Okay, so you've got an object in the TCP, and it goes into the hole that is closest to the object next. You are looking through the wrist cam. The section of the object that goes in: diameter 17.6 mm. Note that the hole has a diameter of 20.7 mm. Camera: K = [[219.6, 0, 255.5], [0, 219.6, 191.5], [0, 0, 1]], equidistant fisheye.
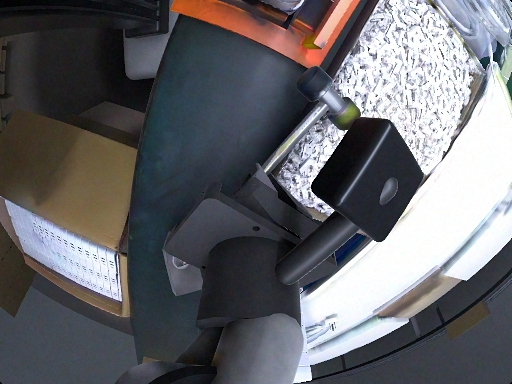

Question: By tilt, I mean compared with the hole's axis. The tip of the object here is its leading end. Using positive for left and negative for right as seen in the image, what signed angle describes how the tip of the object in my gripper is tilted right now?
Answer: 14°

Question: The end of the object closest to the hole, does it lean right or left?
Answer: It leans left.

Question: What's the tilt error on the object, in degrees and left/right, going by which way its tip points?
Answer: 14° left

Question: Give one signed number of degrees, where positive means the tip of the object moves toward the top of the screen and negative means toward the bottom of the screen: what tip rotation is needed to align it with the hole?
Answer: 34

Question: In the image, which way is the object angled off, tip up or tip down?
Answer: Tip down
